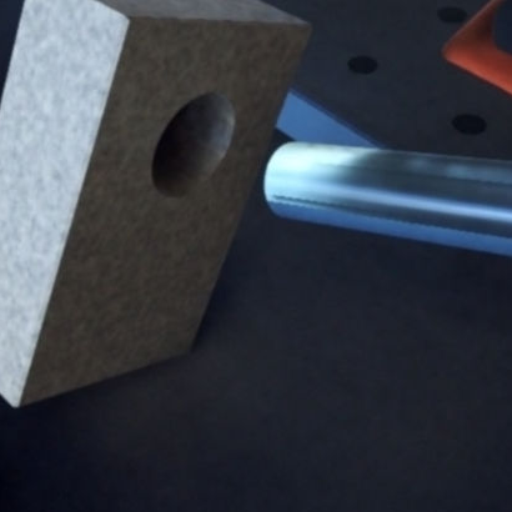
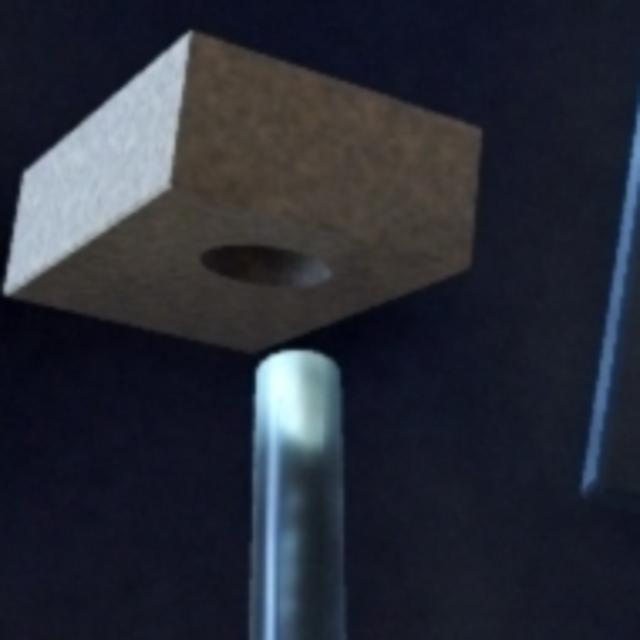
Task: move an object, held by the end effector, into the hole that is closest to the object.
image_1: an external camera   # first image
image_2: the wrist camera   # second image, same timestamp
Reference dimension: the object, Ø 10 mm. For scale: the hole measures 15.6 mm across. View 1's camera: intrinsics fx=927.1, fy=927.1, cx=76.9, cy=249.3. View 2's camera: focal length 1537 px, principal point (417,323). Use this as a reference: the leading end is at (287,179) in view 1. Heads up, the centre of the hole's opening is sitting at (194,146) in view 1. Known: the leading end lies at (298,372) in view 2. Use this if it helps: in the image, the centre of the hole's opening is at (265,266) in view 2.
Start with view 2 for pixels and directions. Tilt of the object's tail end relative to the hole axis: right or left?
right
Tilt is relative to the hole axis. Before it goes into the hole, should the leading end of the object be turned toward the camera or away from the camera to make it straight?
toward
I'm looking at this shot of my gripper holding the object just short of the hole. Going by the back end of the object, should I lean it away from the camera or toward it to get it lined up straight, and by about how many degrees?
Away from the camera, 21°
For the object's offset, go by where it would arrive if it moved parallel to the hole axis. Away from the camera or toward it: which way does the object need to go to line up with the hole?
toward
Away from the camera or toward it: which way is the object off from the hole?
away
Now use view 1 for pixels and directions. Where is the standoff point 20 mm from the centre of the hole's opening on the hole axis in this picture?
(309,216)
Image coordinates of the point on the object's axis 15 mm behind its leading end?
(387,192)
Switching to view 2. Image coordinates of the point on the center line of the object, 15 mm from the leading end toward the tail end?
(298,481)
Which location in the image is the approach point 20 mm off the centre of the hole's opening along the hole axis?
(245,430)
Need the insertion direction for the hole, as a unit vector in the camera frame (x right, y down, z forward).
[0.09, -0.96, 0.27]
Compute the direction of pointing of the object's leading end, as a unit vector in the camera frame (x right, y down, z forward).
[-0.04, -0.80, 0.59]
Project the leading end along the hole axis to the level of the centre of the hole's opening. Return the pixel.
(309,276)
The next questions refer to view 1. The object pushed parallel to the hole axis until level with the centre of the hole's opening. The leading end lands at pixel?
(221,140)
